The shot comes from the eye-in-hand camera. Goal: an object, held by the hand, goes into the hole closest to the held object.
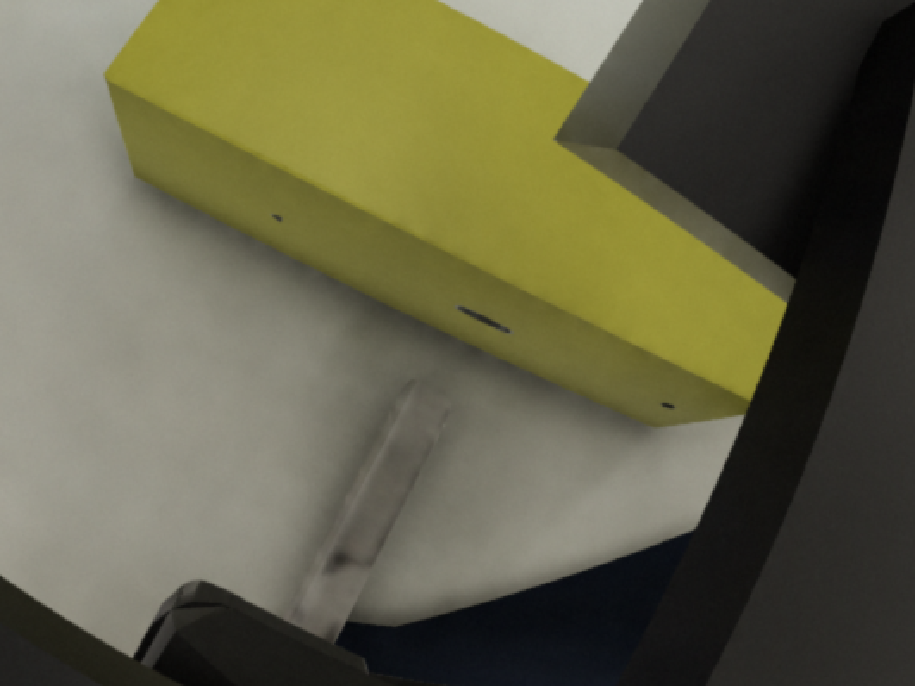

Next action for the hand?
Swing the object's back end 4° right and 5° away from the camera, pivoting on its leading end. Shift the object 4.6 mm right and 2.8 mm toward the camera. Then guide it straight in.
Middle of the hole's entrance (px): [483, 319]
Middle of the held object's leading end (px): [431, 390]
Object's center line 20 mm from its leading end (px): [389, 473]
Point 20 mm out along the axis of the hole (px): [449, 404]
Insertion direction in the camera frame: [0.36, -0.84, 0.40]
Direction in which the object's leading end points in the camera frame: [0.41, -0.78, 0.48]
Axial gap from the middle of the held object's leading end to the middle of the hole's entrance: 18.2 mm
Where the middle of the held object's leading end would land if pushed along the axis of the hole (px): [462, 315]
